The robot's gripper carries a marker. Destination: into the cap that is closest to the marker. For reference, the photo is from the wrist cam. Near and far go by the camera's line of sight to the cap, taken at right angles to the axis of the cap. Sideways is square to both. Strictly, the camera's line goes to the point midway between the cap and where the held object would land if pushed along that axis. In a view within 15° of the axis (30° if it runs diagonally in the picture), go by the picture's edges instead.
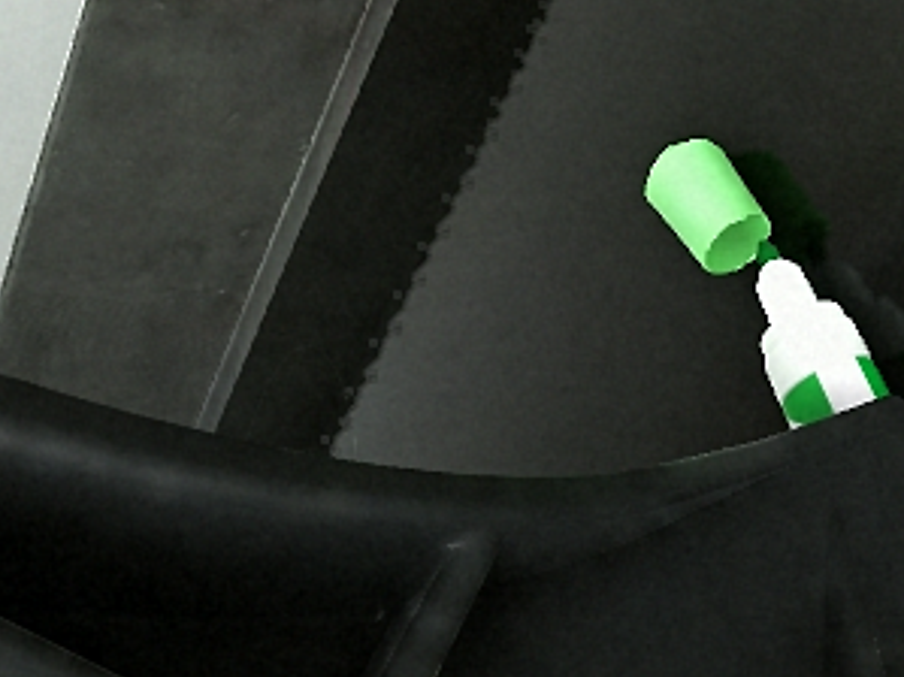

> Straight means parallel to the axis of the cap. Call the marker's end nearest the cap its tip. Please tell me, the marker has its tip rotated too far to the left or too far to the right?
Too far to the right.
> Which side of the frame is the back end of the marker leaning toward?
Left
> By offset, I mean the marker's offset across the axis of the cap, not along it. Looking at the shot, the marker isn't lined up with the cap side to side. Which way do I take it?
Left
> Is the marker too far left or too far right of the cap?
right
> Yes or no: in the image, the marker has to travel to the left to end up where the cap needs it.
Yes
